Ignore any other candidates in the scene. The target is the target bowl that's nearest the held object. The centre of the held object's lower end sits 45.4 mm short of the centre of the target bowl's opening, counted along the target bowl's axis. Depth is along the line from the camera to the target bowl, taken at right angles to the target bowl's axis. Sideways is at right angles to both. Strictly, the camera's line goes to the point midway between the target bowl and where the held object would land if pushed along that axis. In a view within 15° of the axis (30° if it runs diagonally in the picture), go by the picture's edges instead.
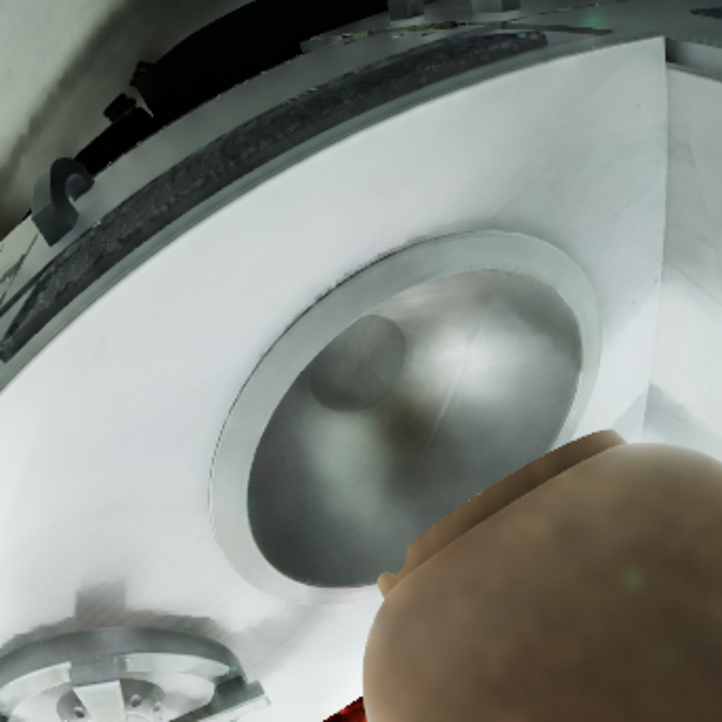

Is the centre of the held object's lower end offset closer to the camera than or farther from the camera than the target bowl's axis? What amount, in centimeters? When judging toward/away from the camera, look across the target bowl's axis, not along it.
Closer, 2.7 cm
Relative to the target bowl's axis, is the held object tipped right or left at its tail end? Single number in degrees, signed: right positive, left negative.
-9
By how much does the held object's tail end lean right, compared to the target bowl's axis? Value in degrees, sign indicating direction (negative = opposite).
-9
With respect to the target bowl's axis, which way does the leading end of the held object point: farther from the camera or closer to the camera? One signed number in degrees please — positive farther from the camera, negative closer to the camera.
-14
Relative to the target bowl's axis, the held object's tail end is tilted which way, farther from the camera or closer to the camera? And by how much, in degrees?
Farther, 14°
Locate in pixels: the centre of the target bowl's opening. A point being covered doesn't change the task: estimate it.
x=439, y=458
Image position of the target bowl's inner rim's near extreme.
x=331, y=337
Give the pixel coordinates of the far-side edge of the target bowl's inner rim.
x=494, y=518
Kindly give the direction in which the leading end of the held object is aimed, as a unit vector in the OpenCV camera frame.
[-0.50, -0.79, 0.36]
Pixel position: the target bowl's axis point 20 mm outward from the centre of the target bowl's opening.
x=471, y=494
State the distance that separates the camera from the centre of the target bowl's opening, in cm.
17.6 cm
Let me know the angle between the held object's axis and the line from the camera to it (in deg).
80°
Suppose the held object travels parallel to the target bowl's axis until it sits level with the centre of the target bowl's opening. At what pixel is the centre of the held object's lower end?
x=413, y=416
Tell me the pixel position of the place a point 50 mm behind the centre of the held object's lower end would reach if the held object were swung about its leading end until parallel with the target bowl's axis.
x=631, y=656
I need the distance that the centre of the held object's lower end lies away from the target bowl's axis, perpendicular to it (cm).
2.7 cm
